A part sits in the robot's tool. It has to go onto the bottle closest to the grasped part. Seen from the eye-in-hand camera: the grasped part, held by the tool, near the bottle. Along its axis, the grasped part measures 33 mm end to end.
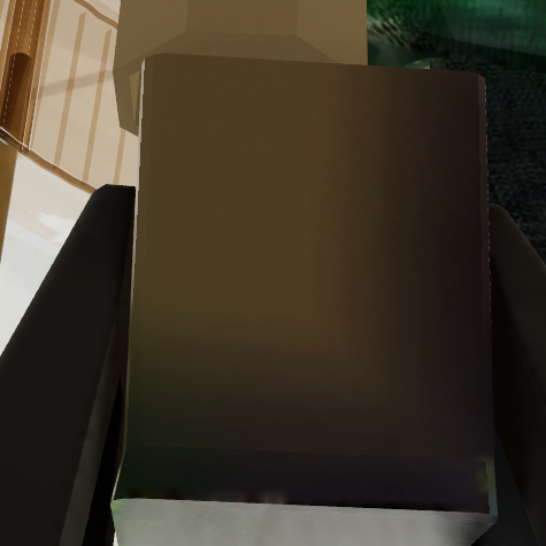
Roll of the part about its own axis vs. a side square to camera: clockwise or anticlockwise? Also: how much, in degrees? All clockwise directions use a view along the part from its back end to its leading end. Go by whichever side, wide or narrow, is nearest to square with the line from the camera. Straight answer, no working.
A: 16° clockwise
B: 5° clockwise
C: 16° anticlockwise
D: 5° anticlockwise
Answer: B
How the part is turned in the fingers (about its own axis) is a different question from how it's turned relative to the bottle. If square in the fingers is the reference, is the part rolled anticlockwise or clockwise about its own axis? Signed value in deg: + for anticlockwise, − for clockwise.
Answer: 0
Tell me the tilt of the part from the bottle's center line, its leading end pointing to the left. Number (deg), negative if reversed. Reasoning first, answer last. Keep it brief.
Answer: Leading end at (299, 152)
30 mm back along its center line: (293, 496)
If it were straight, that would be at (293, 491)
The difference has a component of 0.4 px to the right
At about 12.99 px/mm, that's 0.4 / 12.99 = 0.0 mm
Its back end leans asin(0.0 / 30) = 0° that way
=> 0
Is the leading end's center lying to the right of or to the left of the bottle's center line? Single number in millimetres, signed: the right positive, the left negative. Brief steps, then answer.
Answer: Leading end at (299, 152), bottle at (239, 105)
Gap along the axis ≈ 3.1 mm
Pushed straight on, it lands at (300, 123)
Its miss has a component of 61.9 px to the right
Scale that way ≈ 11.17 px/mm
Offset = 61.9 / 11.17 = 5.5 mm
=> 5.5
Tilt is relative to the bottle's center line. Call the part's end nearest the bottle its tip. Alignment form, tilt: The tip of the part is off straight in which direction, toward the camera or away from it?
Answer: The tip is off straight by 3° toward the camera.
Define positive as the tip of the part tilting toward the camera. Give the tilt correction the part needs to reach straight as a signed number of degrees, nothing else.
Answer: -3
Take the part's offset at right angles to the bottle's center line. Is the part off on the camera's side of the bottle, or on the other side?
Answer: the other side
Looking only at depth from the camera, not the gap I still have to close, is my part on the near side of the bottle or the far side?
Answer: It's on the far side.
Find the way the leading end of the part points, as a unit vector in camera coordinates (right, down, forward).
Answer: [0.03, -0.87, 0.49]
